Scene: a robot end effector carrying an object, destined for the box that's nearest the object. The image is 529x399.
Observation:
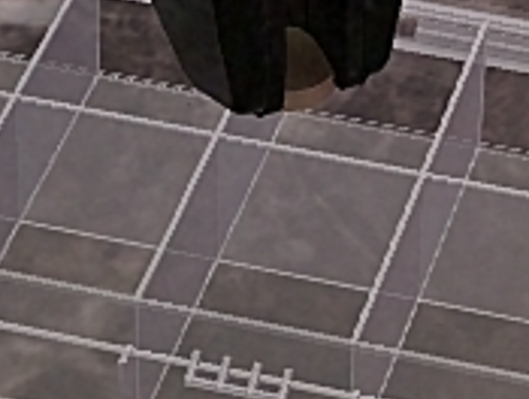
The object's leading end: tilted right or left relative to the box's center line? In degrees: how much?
0 deg
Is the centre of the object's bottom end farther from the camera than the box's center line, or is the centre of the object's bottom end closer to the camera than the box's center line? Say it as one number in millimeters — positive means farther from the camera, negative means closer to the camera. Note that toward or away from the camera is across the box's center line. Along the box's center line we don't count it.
0
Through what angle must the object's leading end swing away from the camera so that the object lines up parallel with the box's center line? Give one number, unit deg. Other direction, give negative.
+1
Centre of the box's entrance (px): (282, 235)
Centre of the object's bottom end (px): (283, 89)
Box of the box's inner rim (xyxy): [140, 137, 419, 341]
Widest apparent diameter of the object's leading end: 107 px
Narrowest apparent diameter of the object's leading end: 65 px
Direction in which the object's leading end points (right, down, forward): [-0.02, 0.79, 0.61]
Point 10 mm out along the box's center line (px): (283, 167)
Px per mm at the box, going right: 8.8
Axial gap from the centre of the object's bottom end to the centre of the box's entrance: 21 mm
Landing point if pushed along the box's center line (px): (281, 237)
